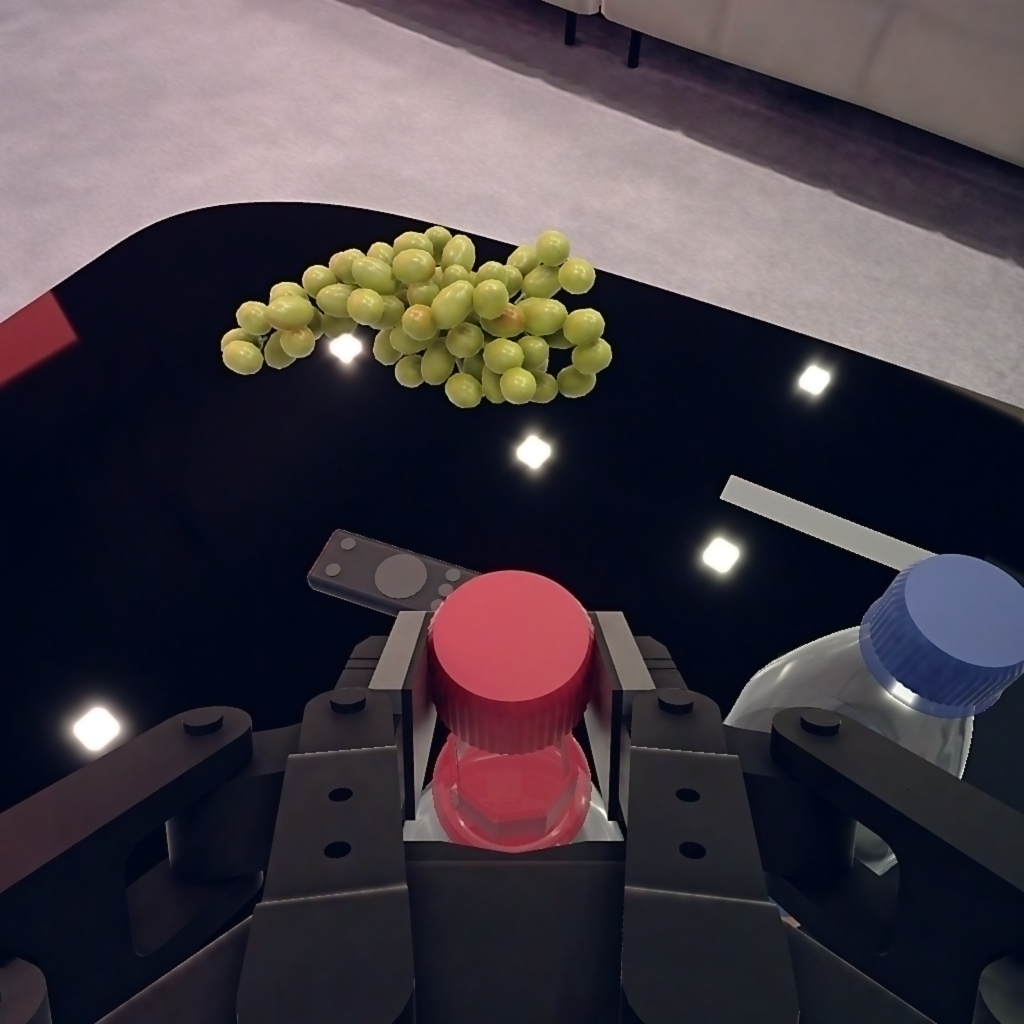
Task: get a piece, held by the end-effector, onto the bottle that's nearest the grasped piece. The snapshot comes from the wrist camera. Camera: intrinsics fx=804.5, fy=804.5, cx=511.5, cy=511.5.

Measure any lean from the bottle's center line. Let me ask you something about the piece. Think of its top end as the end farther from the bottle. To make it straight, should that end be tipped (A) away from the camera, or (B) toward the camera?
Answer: B

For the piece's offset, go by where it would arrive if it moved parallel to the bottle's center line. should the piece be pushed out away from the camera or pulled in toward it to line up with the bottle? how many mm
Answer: pulled in toward the camera, 12.5 mm

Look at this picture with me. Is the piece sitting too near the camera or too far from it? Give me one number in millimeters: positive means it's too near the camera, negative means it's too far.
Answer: -12.5 mm

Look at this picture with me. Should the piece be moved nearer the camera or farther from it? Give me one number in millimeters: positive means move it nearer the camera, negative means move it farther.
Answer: +12.5 mm
